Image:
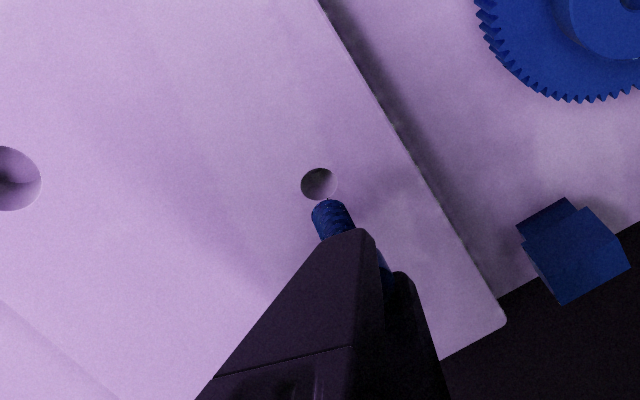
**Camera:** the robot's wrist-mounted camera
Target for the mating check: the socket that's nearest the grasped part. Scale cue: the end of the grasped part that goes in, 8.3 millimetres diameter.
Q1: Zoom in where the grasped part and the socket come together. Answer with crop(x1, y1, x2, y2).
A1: crop(280, 140, 380, 240)
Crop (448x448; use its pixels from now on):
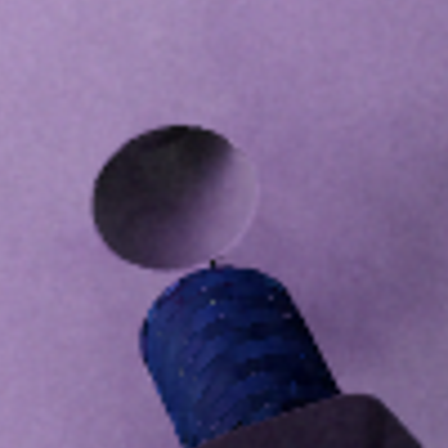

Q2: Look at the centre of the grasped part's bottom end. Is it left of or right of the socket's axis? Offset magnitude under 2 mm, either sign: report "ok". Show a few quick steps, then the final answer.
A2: Leading end at (216, 327), socket at (175, 200)
Gap along the axis ≈ 13.3 mm
Pushed straight in, it lands at (176, 201)
Its miss has a component of 0.6 px right
Scale that way ≈ 18.14 px/mm
Offset = 0.6 / 18.14 = 0.0 mm
Final answer: ok

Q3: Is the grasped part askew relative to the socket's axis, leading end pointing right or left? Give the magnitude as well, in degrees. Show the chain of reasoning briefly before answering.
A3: Leading end at (216, 327)
10 mm back along its center line: (269, 437)
If it were straight, that would be at (251, 434)
The difference has a component of 16.4 px right
At about 20.57 px/mm, that's 16.4 / 20.57 = 0.8 mm
Its rear end leans asin(0.8 / 10) = 5° that way, so its leading end points left
Final answer: 5° left
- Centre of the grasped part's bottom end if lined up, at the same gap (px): (215, 326)
